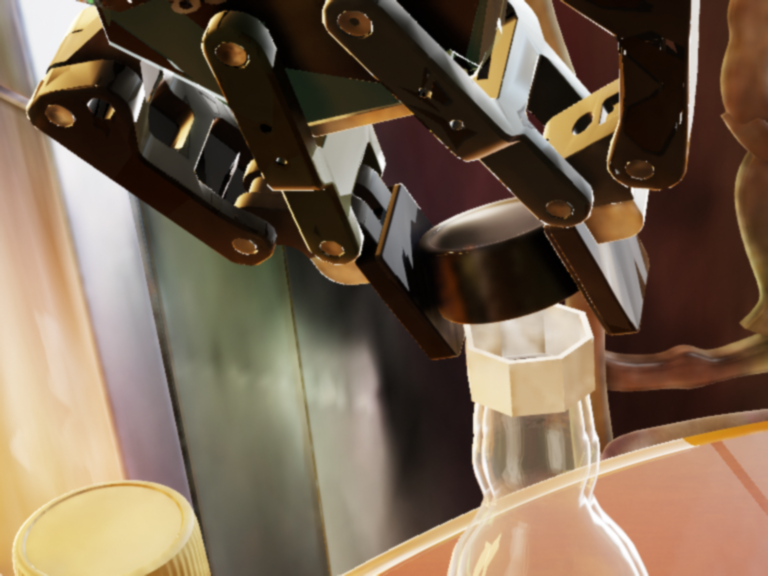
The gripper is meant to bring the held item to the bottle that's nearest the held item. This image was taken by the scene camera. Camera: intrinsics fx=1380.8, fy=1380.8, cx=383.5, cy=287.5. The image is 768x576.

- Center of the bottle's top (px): [527, 330]
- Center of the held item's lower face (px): [515, 293]
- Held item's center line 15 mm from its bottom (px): [496, 230]
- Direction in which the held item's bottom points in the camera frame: [0.30, 0.91, 0.29]
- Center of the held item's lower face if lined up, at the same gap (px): [524, 288]
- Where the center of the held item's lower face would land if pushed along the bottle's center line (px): [518, 335]
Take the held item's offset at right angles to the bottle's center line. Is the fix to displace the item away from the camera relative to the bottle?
Yes
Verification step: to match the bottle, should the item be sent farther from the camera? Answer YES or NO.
YES
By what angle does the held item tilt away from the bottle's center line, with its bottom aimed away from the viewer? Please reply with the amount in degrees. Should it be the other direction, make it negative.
-9
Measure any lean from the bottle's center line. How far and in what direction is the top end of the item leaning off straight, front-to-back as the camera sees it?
9° away from the camera
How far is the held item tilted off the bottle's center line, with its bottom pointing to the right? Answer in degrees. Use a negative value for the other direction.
12
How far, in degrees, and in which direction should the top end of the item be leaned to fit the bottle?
12° to the right
